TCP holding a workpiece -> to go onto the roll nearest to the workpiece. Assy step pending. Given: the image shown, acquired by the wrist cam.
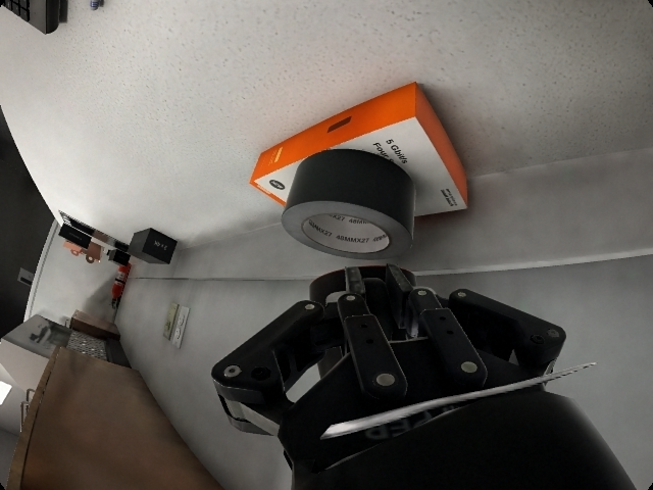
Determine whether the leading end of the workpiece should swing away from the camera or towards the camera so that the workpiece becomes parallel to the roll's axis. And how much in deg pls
Towards, 5 deg

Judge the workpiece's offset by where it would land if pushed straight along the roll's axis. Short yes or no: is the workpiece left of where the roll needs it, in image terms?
No

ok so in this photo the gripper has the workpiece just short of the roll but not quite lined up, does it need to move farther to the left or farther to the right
farther to the left

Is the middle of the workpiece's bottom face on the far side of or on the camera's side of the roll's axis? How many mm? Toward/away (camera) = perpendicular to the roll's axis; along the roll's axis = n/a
Unclear from this view: probably between 7.0 mm to the camera's side and 3.0 mm to the far side. I'd look again from closer, or from another side.

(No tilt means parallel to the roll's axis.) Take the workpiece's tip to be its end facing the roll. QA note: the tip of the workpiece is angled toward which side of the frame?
Left

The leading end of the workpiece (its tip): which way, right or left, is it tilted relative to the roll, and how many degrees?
Left, 14°

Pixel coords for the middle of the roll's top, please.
(345, 236)

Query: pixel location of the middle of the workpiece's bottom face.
(362, 285)

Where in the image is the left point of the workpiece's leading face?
(309, 287)

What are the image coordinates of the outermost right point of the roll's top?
(410, 247)

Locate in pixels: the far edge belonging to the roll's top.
(344, 257)

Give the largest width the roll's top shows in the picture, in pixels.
134 px

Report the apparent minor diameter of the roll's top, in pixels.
54 px

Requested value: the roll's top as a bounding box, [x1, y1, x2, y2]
[281, 200, 412, 260]

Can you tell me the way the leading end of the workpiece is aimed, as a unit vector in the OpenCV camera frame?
[-0.04, -0.90, 0.44]

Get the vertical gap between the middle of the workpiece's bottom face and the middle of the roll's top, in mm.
40.6 mm

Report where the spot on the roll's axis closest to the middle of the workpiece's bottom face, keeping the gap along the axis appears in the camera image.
(336, 280)

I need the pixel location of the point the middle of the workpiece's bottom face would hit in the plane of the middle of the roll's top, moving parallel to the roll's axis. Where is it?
(370, 240)
